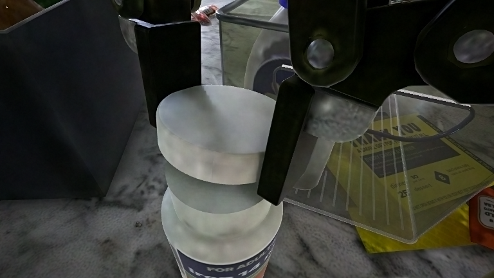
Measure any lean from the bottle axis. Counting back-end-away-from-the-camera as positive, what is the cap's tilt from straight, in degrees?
9 degrees
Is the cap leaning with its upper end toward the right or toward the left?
Its upper end is leaning toward the right.
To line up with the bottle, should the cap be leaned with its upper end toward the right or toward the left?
Its upper end should be leaned toward the left.
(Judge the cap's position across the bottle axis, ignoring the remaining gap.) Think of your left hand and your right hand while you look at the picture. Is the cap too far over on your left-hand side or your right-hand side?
It's too far over on the right-hand side.
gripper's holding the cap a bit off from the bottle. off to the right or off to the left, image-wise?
to the right
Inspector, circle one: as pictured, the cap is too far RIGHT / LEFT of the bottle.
Right
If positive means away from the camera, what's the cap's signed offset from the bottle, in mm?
+5.5 mm
